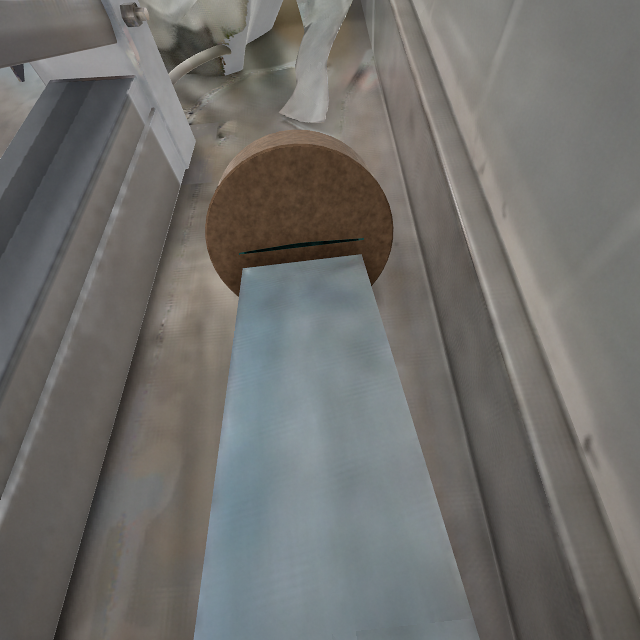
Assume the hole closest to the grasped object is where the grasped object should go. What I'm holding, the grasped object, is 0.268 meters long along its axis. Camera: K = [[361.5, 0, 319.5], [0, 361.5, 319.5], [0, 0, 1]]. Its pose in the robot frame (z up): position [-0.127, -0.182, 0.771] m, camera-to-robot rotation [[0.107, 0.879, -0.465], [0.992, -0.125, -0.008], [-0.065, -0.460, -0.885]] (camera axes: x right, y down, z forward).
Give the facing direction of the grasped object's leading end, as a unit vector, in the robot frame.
[-0.94, 0.00, -0.33]

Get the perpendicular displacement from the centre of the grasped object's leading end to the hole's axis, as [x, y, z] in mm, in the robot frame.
[-0.8, 0.2, 1.8]

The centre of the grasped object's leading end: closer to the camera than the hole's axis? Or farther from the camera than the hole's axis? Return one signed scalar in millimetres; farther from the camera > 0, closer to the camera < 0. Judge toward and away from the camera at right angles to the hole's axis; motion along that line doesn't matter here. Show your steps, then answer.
Leading end at [302, 261], hole at [301, 245]
Gap along the axis ≈ 11.2 mm
Pushed straight in, it lands at [301, 249]
Its miss has a component of 4.0 px farther from the camera
Scale that way ≈ 2.08 px/mm
Offset = 4.0 / 2.08 = 1.9 mm
Answer: 1.9

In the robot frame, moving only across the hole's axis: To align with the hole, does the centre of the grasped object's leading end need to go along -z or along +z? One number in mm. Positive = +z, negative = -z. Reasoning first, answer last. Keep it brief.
Move right ≈ 0.1 mm, along [0.03, 1.00, -0.07]
Move farther from the camera ≈ -1.9 mm, along [0.40, -0.07, -0.91]
z: 0.1 × -0.07 + -1.9 × -0.91 = 1.7 mm
Answer: 1.7

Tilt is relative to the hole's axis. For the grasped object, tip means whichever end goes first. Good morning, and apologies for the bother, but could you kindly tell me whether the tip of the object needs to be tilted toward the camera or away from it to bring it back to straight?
Away

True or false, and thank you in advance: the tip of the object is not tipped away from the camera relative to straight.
True

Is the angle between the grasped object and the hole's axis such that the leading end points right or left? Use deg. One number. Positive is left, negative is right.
0
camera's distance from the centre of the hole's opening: 16.1 cm
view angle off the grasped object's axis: 33°
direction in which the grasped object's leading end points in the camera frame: [-0.08, -0.68, 0.73]
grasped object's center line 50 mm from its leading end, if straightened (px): [307, 342]
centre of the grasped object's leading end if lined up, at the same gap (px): [302, 257]
